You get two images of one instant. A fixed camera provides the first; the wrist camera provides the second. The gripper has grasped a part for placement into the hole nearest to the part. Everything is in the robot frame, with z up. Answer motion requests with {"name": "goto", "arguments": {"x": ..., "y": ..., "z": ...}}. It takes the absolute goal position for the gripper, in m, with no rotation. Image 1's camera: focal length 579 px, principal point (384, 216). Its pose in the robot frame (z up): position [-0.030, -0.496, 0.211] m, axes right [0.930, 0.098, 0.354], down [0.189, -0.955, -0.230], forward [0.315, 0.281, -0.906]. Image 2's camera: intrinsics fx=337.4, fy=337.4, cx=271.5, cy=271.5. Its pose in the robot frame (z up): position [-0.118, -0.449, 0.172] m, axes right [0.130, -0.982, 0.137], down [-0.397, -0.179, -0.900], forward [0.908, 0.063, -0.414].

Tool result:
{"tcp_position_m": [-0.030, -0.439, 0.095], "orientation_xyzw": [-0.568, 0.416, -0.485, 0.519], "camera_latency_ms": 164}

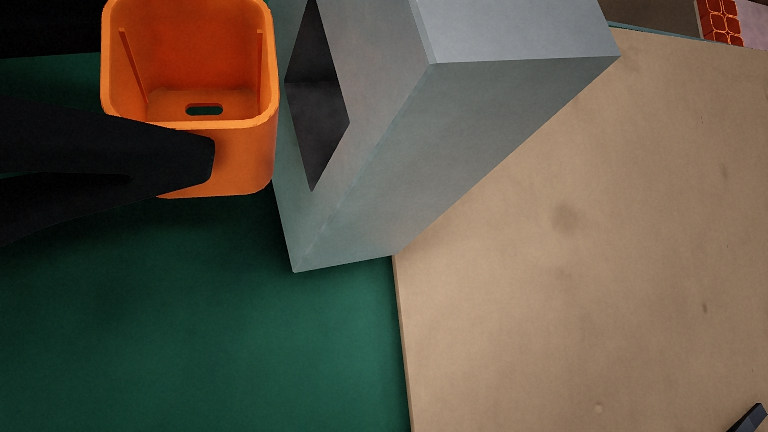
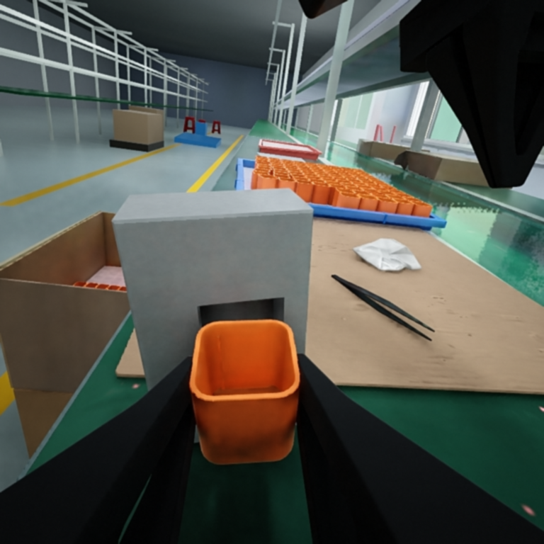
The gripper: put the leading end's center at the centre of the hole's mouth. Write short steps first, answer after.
Now at [-0.030, -0.439, 0.095]
Move by [0.008, 0.003, 0.000]
x: -0.030 + 0.008 = -0.022
y: -0.439 + 0.003 = -0.436
z: 0.095 + 0.000 = 0.095
Answer: {"name": "goto", "arguments": {"x": -0.022, "y": -0.436, "z": 0.095}}
